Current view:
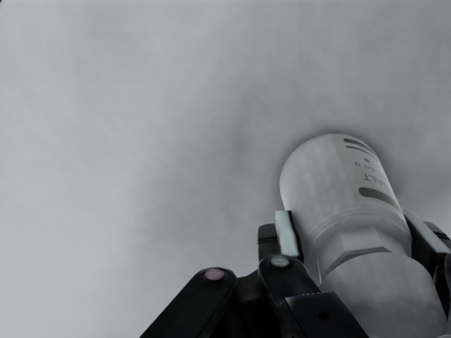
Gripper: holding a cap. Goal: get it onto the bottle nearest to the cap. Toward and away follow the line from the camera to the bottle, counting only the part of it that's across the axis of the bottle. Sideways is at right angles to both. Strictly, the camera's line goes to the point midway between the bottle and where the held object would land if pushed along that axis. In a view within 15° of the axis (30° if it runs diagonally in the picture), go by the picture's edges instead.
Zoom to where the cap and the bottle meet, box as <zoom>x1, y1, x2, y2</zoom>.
<zoom>231, 118, 451, 338</zoom>
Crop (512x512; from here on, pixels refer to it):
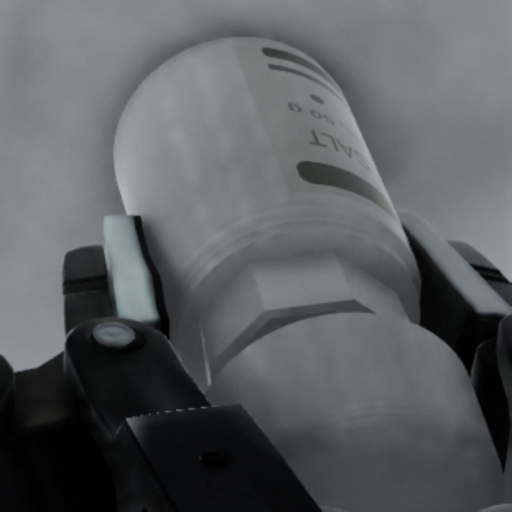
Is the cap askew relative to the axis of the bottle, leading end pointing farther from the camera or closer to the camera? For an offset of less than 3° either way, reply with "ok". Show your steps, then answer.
Leading end at (332, 427)
10 mm back along its center line: (356, 491)
If it were straight, that would be at (354, 492)
The difference has a component of 0.6 px closer to the camera
At about 6.52 px/mm, that's 0.6 / 6.52 = 0.1 mm
Its tail end leans asin(0.1 / 10) = 1° that way, so its leading end points farther from the camera
=> ok
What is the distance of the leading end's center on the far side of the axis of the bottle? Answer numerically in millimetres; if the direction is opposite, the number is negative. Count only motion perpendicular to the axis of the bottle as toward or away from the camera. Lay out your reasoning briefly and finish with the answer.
Leading end at (332, 427), bottle at (315, 385)
Gap along the axis ≈ 10.0 mm
Pushed straight on, it lands at (313, 371)
Its miss has a component of 14.5 px closer to the camera
Scale that way ≈ 5.98 px/mm
Offset = 14.5 / 5.98 = 2.4 mm
=> -2.4
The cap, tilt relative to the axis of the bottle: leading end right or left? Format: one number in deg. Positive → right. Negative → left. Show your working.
Leading end at (332, 427)
10 mm back along its center line: (356, 491)
If it were straight, that would be at (354, 492)
The difference has a component of 2.5 px right
At about 9.28 px/mm, that's 2.5 / 9.28 = 0.3 mm
Its tail end leans asin(0.3 / 10) = 2° that way, so its leading end points left
=> -2
